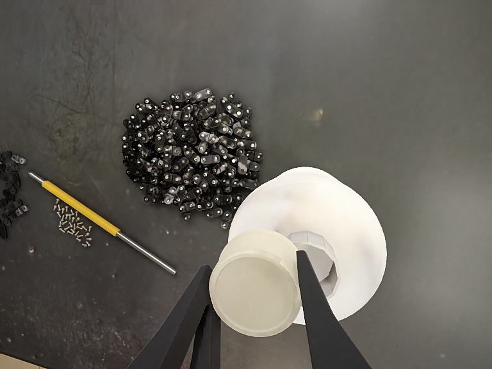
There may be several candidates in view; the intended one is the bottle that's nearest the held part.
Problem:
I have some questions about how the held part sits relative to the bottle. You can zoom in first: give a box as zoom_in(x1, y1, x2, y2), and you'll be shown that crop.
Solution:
zoom_in(120, 99, 390, 369)
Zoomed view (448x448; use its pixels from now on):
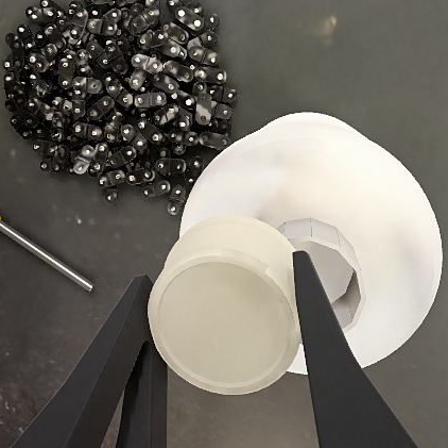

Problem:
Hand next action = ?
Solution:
Shift the held part 20.5 mm to the right. Then guide it straight on.

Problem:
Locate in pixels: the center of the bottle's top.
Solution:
(307, 290)

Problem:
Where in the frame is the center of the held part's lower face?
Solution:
(235, 281)

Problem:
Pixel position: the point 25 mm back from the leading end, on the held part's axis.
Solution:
(221, 325)

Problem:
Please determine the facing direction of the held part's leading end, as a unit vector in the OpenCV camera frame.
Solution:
[0.19, -0.12, 0.98]

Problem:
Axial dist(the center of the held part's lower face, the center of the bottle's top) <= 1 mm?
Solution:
No

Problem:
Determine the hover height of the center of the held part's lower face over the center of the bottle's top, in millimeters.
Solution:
4.0 mm

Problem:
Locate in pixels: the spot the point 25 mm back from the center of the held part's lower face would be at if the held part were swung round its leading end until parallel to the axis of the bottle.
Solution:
(220, 321)

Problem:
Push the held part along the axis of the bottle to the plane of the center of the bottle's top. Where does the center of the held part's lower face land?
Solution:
(237, 276)
